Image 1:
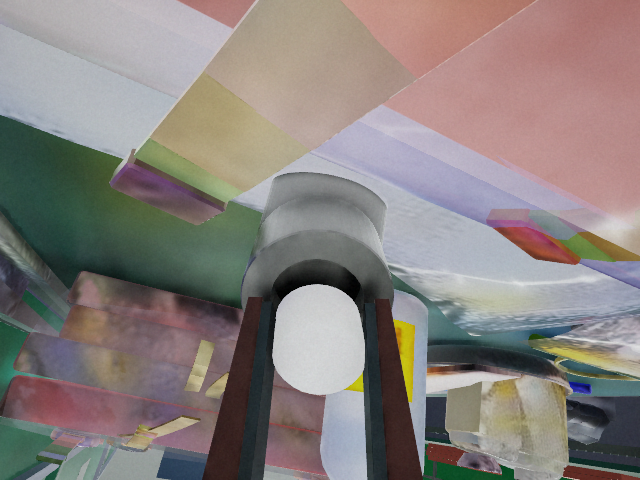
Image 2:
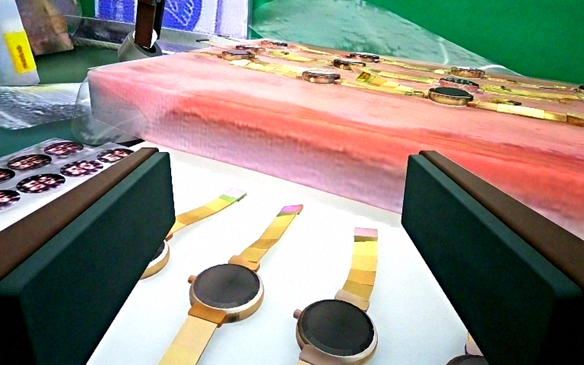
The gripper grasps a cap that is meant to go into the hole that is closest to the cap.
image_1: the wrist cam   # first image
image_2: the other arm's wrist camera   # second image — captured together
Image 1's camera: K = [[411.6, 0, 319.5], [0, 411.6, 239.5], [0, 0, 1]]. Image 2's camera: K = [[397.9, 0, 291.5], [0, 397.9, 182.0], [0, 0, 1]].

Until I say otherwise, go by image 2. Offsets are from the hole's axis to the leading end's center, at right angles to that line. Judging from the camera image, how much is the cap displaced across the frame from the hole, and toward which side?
6.8 mm toward the left
